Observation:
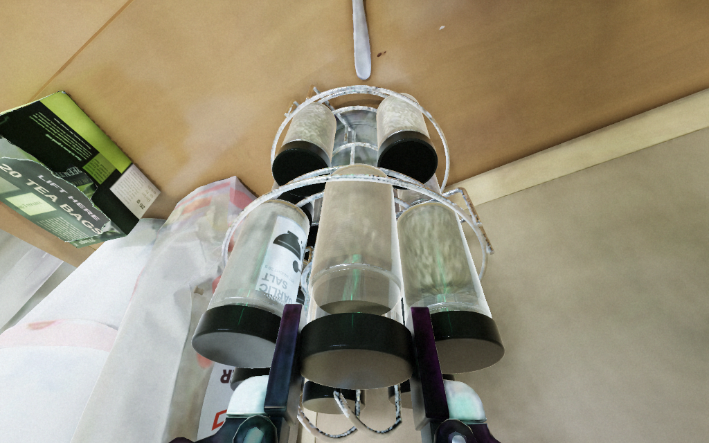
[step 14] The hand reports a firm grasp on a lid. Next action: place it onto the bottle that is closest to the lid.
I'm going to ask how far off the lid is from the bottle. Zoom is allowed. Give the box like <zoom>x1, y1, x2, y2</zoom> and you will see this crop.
<zoom>230, 240, 430, 440</zoom>
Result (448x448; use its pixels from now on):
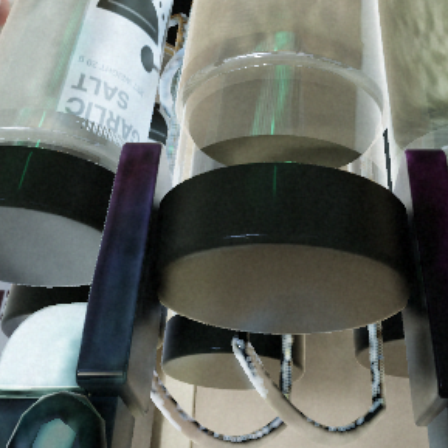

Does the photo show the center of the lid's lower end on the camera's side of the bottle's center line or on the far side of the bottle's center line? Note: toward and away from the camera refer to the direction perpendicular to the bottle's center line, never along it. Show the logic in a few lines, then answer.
Leading end at [282, 222], bottle at [281, 133]
Gap along the axis ≈ 16.8 mm
Pushed straight on, it lands at [284, 139]
Its miss has a component of 5.9 px away from the camera
Scale that way ≈ 2.64 px/mm
Offset = 5.9 / 2.64 = 2.2 mm
Final answer: far side

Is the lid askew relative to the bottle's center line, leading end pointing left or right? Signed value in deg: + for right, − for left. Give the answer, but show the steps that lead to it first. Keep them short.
Leading end at [282, 222]
10 mm back along its center line: [281, 280]
If it were straight, that would be at [281, 280]
The difference has a component of 0.1 px right
At about 5.87 px/mm, that's 0.1 / 5.87 = 0.0 mm
Its tail end leans asin(0.0 / 10) = 0° that way
Final answer: 0
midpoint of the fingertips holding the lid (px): [283, 165]
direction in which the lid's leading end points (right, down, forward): [0.03, -0.70, 0.71]
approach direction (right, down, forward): [0.03, -0.70, 0.72]
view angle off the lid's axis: 67°
